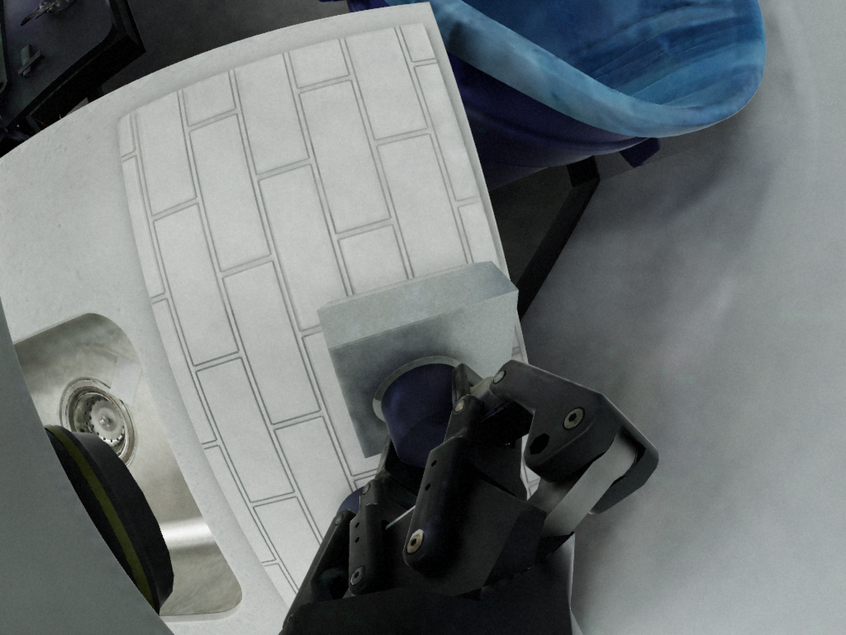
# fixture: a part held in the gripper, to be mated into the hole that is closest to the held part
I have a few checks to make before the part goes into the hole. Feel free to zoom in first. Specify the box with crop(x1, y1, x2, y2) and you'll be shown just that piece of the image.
crop(310, 320, 490, 500)
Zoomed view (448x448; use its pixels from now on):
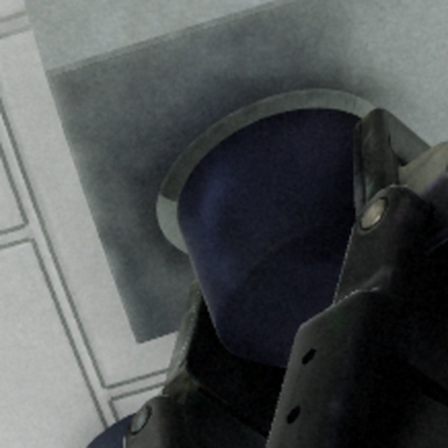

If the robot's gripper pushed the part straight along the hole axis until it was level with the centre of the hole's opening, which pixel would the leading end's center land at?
(280, 183)

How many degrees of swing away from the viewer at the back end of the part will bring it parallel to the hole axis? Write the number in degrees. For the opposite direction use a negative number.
3

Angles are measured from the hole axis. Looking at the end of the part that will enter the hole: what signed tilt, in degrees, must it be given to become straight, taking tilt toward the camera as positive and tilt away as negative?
3°

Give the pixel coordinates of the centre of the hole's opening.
(276, 181)

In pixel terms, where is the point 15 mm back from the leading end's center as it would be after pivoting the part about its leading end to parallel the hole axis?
(312, 247)

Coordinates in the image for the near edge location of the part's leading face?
(249, 120)

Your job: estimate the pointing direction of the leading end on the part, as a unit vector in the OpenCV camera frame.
[-0.32, -0.58, 0.75]

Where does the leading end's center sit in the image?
(283, 188)

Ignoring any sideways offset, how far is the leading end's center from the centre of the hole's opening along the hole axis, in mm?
1.3 mm

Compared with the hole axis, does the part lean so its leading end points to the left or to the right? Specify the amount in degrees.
right, 1 degree

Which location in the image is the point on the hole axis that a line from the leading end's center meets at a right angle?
(278, 186)

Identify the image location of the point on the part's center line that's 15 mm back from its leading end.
(309, 246)

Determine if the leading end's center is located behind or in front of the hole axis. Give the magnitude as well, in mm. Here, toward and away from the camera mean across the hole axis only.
behind, 1.1 mm

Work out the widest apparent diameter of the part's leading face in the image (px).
222 px

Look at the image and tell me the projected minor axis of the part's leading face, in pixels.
139 px

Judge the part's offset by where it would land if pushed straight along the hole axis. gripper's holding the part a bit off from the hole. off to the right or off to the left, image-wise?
to the right

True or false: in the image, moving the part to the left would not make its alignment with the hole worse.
True

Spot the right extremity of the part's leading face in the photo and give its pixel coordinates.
(383, 140)
